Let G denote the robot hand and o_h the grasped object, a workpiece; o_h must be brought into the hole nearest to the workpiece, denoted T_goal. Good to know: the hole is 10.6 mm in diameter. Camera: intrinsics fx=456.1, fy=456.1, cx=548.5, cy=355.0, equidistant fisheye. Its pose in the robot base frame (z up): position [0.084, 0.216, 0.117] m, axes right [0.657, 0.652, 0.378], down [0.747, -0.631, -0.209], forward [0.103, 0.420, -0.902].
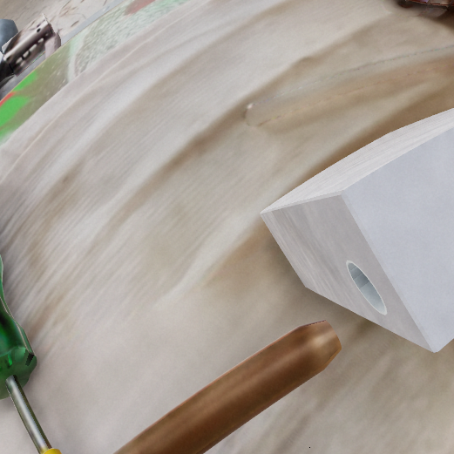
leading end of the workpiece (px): (332,335)
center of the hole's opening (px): (366,287)
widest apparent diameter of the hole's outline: 60 px
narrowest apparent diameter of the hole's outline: 13 px
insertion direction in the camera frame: [0.65, -0.63, 0.42]
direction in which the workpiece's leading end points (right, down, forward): [0.64, -0.51, 0.57]
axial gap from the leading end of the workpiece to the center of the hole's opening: 9.3 mm
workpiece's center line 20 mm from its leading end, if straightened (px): (247,409)
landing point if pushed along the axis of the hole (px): (372,302)
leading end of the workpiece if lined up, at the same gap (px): (324,321)
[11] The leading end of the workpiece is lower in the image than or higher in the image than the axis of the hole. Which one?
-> lower
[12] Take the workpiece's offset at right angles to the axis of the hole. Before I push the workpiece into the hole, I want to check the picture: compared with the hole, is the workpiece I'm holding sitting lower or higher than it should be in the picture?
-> lower
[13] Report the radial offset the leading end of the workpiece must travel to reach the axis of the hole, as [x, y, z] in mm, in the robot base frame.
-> [-1.9, 0.0, 3.8]
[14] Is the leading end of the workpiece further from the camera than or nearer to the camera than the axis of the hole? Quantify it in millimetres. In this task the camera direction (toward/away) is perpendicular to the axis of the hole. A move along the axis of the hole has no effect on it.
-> further, 3.2 mm
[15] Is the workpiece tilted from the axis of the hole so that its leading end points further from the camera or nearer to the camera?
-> further
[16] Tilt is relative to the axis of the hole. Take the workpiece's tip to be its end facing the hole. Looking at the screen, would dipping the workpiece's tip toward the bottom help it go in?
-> No
